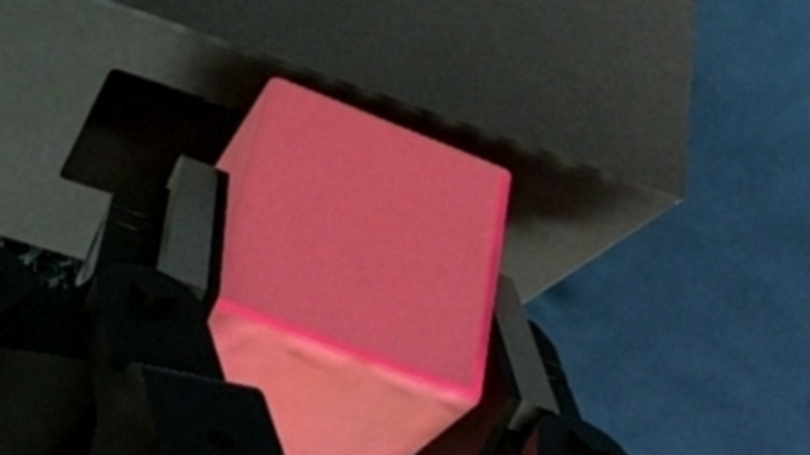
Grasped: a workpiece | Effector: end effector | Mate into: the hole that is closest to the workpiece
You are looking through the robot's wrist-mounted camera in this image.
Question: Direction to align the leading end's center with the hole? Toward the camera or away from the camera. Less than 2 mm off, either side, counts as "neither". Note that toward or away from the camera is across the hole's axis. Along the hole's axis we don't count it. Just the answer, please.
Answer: Away
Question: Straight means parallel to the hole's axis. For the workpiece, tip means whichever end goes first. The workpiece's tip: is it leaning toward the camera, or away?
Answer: away
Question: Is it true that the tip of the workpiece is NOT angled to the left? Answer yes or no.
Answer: yes
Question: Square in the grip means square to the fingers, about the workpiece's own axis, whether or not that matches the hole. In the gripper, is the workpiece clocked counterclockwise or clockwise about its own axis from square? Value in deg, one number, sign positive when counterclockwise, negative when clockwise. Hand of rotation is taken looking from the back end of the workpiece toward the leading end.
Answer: -1
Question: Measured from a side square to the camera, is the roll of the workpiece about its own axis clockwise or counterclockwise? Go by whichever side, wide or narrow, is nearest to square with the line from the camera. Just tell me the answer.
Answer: Clockwise
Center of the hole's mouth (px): (211, 167)
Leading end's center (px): (346, 184)
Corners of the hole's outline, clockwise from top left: (111, 66), (382, 156), (292, 249), (57, 177)
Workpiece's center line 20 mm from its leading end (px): (319, 303)
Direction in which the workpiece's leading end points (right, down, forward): [0.16, -0.79, 0.59]
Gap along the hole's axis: 3.6 mm
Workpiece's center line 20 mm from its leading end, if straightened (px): (321, 313)
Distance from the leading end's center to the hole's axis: 22.8 mm
